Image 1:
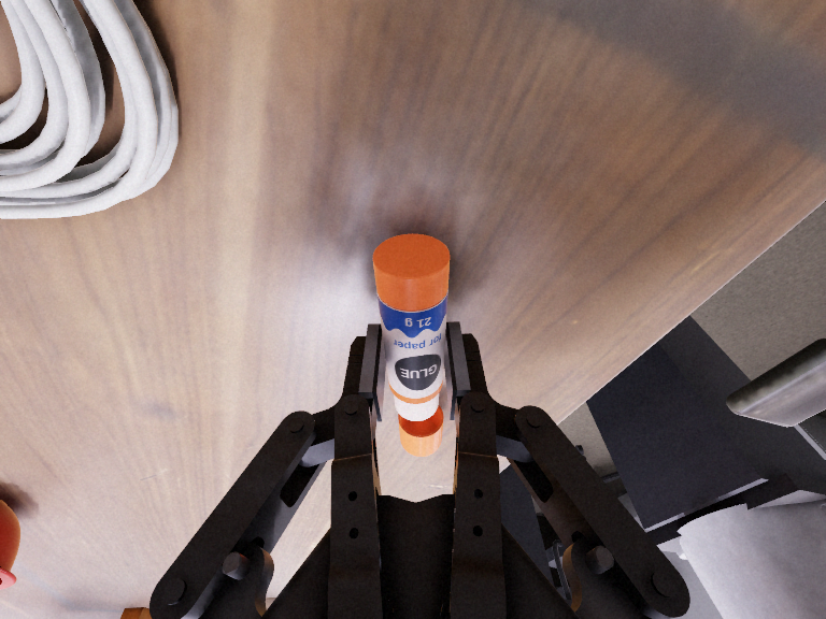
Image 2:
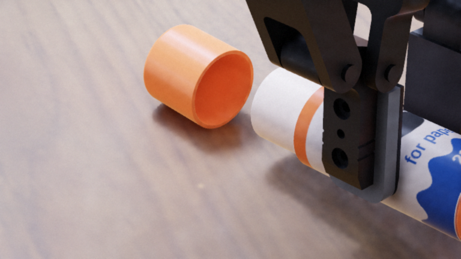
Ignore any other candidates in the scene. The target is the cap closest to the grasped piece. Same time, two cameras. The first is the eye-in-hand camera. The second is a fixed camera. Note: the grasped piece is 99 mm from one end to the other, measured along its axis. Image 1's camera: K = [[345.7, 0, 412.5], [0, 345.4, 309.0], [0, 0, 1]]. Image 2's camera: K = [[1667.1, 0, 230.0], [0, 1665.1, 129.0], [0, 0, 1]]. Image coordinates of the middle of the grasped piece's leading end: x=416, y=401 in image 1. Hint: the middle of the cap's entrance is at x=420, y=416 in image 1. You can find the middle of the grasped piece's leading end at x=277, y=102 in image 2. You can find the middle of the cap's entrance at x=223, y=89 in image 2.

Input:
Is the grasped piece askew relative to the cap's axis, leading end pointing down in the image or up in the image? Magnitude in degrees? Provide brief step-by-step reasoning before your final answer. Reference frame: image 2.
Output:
Leading end at x=277, y=102
50 mm back along its center line: x=397, y=158
If it were straight, that would be at x=395, y=167
The difference has a component of 8.9 px up in the image
At about 3.33 px/mm, that's 8.9 / 3.33 = 2.7 mm
Its tail end leans asin(2.7 / 50) = 3° that way, so its leading end points down in the image
=> 3 deg down

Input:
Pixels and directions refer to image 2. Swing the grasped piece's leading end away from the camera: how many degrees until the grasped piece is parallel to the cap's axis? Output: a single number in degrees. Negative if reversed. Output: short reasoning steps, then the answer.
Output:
Leading end at x=277, y=102
50 mm back along its center line: x=397, y=158
If it were straight, that would be at x=395, y=167
The difference has a component of 2.5 px toward the camera
At about 1.76 px/mm, that's 2.5 / 1.76 = 1.4 mm
Its tail end leans asin(1.4 / 50) = 2° that way, so its leading end points away from the camera
=> -2

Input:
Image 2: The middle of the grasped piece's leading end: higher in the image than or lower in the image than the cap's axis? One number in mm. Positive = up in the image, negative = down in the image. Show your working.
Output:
Leading end at x=277, y=102, cap at x=223, y=89
Gap along the axis ≈ 22.4 mm
Pushed straight in, it lands at x=229, y=75
Its miss has a component of 15.7 px up in the image
Scale that way ≈ 3.06 px/mm
Offset = 15.7 / 3.06 = 5.1 mm
=> 5.1
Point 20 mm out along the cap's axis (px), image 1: x=420, y=396
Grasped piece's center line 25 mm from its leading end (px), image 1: x=415, y=374
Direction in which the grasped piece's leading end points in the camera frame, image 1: [0.03, 0.72, 0.69]
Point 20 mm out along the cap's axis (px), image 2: x=266, y=114
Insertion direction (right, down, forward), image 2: [-0.69, -0.40, 0.60]
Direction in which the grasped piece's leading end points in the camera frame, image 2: [-0.70, -0.35, 0.63]
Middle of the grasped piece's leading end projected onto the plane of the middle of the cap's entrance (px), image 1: x=416, y=422
